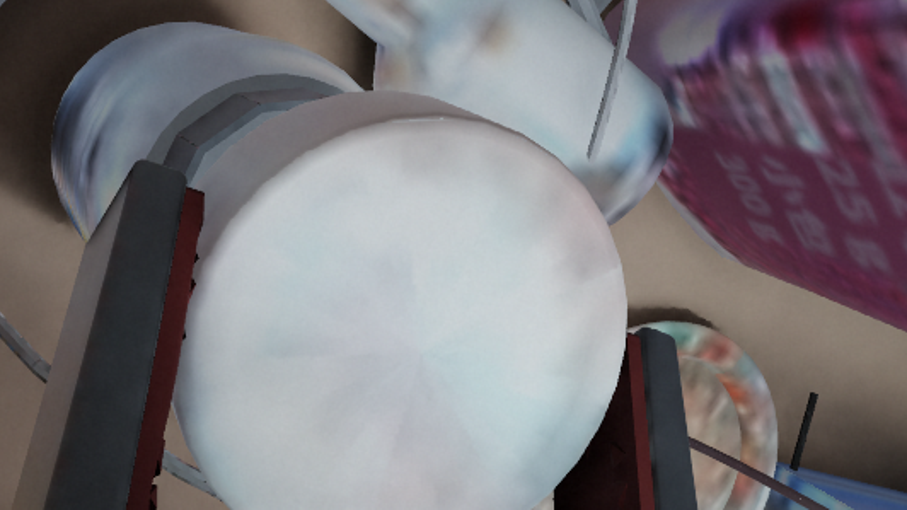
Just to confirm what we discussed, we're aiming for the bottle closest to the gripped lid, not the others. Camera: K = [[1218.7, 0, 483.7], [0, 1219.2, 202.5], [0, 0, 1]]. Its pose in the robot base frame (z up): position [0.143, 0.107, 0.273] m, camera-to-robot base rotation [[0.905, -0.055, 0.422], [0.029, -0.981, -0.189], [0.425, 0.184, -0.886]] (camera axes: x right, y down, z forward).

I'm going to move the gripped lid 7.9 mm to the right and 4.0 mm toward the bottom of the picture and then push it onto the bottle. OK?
Not yet. Swing the gripped lid's rear end 3° to the right and 2° toward the top of the picture, pivoting on its leading end. Then make that move, and guide it straight on.
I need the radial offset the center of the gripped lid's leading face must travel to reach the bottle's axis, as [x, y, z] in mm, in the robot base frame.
[8.1, -3.8, 0.0]
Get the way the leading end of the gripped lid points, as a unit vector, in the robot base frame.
[0.06, 0.04, -1.00]
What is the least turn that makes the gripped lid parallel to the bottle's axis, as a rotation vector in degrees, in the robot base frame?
[-2, 3, 0]
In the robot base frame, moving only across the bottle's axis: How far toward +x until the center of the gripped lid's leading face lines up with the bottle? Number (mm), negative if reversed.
8.1
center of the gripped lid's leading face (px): (367, 298)
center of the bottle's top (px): (305, 235)
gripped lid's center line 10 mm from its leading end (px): (392, 323)
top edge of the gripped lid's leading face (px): (365, 88)
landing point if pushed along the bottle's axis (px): (256, 215)
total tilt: 4°
